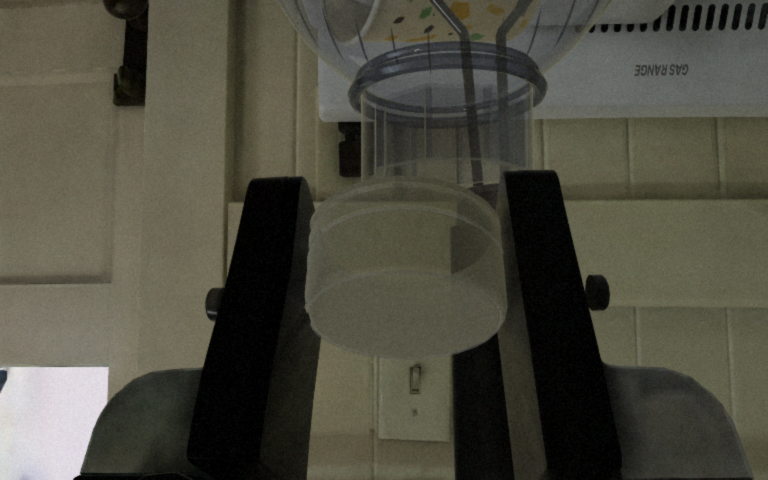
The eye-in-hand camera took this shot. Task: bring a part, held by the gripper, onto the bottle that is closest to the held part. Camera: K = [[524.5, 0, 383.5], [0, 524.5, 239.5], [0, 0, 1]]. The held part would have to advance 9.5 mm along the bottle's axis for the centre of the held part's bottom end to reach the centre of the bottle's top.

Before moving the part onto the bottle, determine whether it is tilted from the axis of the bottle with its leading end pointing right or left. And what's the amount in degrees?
left, 1 degree

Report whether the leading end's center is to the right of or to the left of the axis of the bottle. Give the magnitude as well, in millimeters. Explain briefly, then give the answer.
Leading end at (404, 239), bottle at (446, 173)
Gap along the axis ≈ 9.5 mm
Pushed straight on, it lands at (404, 173)
Its miss has a component of 41.7 px left
Scale that way ≈ 6.91 px/mm
Offset = 41.7 / 6.91 = 6.0 mm
=> left, 6.0 mm

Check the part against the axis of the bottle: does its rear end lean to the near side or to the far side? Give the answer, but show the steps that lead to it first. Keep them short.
If it were straight, the part would be seen about 86° from end-on
It's seen about 55° from end-on
Its rear end leans 86 - 55 = 31° to the near side, so its leading end points to the far side
=> near side
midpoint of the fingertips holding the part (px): (404, 213)
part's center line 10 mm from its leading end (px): (404, 300)
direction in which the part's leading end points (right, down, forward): [0.03, -0.82, 0.57]
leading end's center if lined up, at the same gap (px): (446, 238)
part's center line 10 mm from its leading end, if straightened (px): (404, 308)
